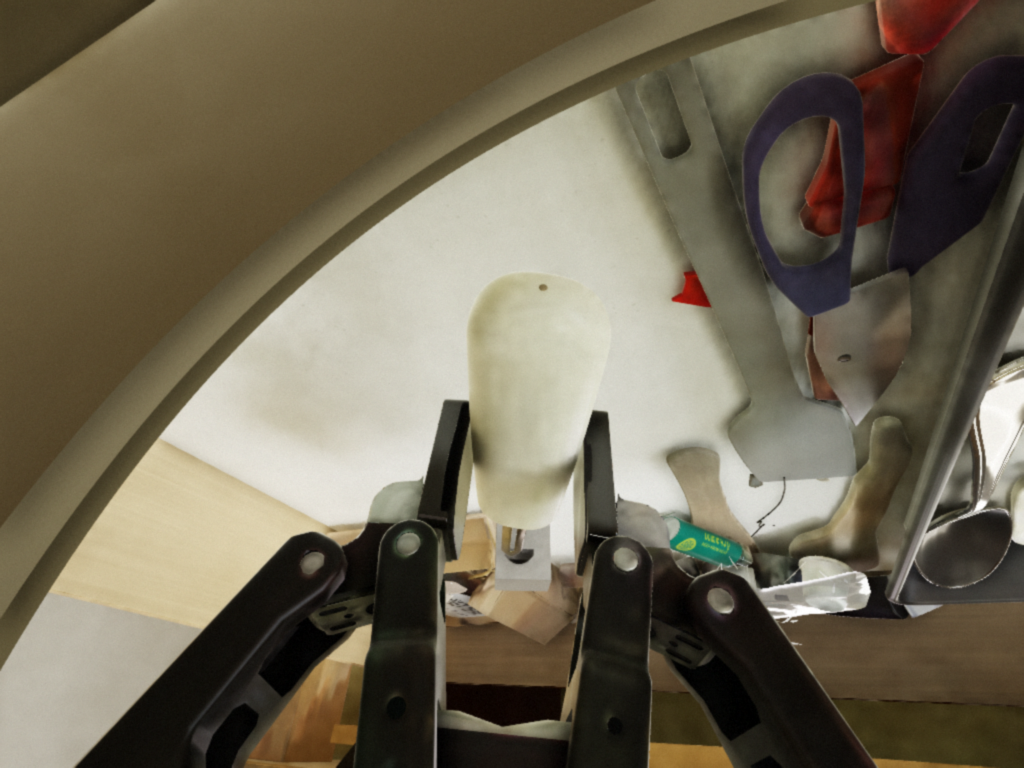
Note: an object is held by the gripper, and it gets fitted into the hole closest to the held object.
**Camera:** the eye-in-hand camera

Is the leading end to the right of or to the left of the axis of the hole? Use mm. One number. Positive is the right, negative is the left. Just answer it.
-3.8

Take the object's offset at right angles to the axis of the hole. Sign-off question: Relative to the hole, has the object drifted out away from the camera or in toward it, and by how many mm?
In toward the camera, 2.9 mm

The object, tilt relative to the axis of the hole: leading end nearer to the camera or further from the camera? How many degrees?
1° further

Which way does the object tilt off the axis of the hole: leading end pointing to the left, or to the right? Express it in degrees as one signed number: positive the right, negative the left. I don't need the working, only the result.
-1

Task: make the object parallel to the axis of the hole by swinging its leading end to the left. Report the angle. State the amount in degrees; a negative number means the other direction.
-1
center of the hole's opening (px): (519,556)
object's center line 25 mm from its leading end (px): (513,540)
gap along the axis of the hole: 9.3 mm
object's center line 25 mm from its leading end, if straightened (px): (512,539)
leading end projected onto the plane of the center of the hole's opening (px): (510,561)
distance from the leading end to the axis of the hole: 4.8 mm
